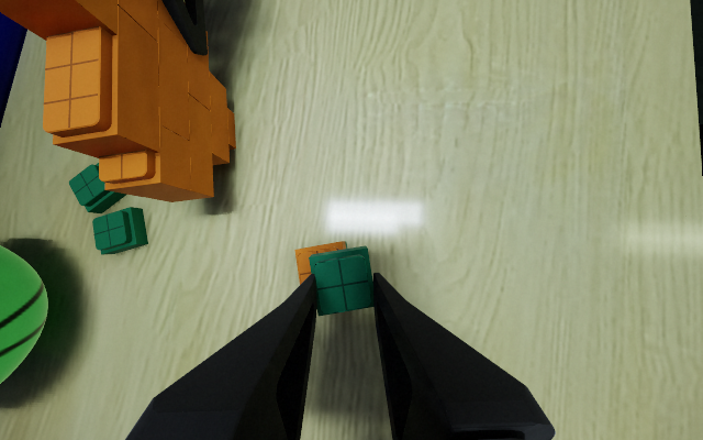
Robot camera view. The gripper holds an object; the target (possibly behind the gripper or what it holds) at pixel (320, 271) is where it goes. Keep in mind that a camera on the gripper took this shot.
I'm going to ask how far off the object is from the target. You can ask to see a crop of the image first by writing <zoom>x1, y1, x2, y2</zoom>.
<zoom>270, 180, 430, 340</zoom>
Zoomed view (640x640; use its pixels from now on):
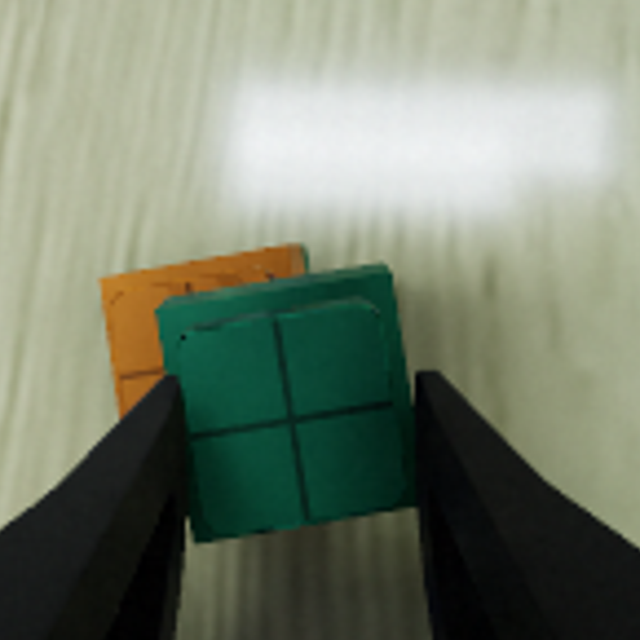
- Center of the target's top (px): (200, 364)
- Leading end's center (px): (293, 388)
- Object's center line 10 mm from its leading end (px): (292, 409)
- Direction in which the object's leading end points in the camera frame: [-0.03, -0.01, 1.00]
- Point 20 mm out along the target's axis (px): (166, 385)
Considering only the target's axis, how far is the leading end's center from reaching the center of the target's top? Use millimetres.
Can't tell exactly at this size: about 1 to 16 mm. A closer look would settle it.
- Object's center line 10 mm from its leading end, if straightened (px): (284, 401)
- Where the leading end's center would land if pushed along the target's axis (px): (300, 378)
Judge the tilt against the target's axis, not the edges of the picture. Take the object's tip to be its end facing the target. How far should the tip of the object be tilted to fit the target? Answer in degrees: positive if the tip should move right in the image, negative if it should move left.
+6°
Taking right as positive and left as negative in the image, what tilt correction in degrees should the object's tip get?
6°
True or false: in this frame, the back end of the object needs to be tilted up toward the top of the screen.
True
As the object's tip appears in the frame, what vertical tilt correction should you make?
Tip tilted down
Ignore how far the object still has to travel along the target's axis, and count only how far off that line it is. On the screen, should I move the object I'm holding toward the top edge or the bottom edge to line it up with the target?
top
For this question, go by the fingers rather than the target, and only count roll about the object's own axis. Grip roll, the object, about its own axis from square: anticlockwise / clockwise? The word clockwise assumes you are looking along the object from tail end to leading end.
Anticlockwise
